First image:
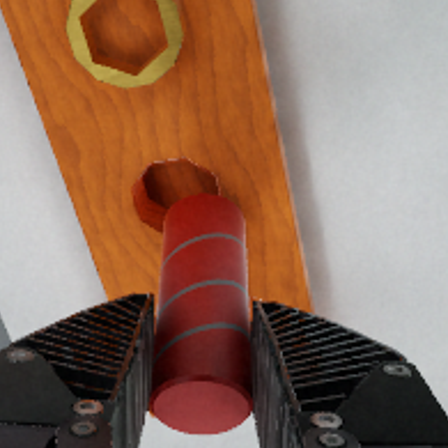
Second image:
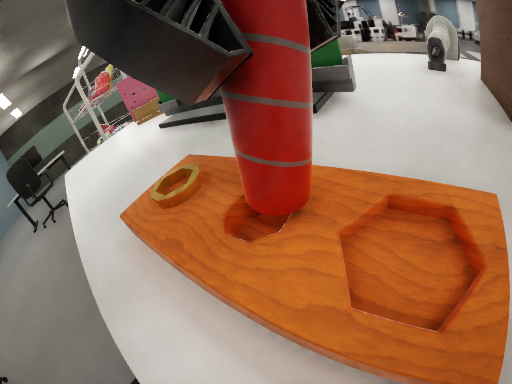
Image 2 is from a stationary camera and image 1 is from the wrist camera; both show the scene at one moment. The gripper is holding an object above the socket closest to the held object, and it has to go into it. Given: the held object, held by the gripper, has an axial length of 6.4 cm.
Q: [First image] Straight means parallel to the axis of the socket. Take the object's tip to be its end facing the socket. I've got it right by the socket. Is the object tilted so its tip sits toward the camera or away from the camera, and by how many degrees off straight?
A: Tip toward the camera, 10°
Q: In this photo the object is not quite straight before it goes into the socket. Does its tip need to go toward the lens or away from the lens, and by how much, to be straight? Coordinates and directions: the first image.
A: Away from the lens, 10°
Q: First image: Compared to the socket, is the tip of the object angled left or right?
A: Left.
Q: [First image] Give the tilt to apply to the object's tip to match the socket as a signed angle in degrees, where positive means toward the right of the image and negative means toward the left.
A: +5°
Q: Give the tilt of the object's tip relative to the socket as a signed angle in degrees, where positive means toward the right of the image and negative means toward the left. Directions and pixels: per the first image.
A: -5°
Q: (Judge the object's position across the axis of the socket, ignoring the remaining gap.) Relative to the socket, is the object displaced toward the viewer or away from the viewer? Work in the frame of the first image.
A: Away from the viewer
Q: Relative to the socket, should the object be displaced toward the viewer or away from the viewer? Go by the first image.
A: Toward the viewer
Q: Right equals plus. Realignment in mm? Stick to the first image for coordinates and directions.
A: -9 mm
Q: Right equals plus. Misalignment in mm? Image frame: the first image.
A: 9 mm
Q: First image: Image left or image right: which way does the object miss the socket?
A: Image right
